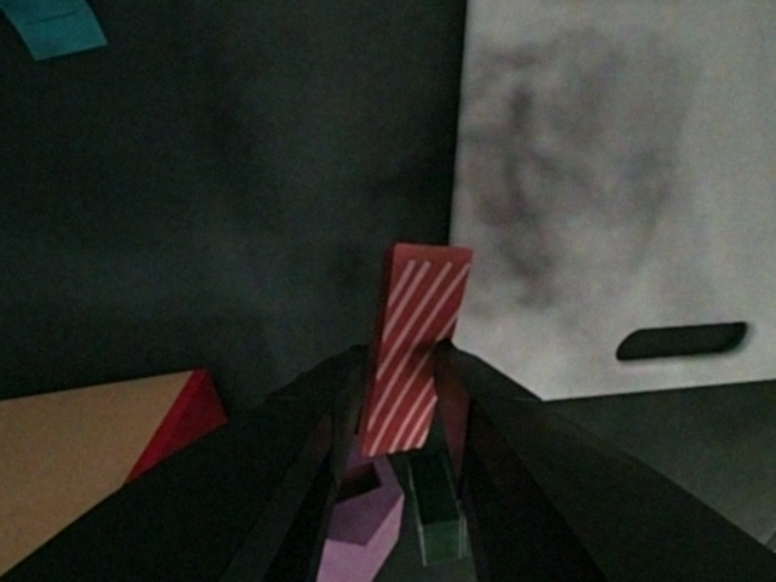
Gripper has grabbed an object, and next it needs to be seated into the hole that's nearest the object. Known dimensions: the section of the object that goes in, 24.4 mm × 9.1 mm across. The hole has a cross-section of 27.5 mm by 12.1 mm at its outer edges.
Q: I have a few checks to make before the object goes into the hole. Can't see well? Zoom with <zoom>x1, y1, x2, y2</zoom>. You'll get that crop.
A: <zoom>140, 132, 590, 582</zoom>
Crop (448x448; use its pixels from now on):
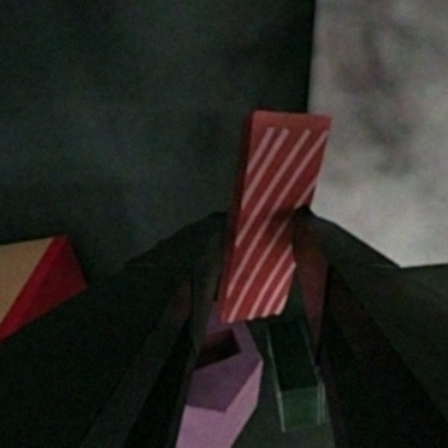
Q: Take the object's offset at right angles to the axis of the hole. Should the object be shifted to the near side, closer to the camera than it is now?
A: No
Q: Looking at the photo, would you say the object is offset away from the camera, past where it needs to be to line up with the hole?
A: No
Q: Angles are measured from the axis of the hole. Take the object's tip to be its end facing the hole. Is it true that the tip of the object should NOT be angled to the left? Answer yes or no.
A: yes
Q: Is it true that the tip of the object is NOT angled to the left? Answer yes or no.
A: no
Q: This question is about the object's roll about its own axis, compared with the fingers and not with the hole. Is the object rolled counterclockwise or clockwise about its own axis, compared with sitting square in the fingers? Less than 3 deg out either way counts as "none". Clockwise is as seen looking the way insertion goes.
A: counterclockwise
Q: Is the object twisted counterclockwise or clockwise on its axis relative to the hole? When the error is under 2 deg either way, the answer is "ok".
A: clockwise
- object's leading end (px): (249, 309)
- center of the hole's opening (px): (206, 350)
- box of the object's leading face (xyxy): [216, 295, 281, 325]
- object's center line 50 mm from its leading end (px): (271, 199)
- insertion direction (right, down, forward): [-0.07, 0.92, 0.38]
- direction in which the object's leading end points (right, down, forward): [-0.14, 0.91, 0.40]
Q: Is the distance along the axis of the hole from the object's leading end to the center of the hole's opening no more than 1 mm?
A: no
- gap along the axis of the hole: 33 mm
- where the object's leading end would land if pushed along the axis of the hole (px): (243, 364)
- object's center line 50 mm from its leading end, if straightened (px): (260, 196)
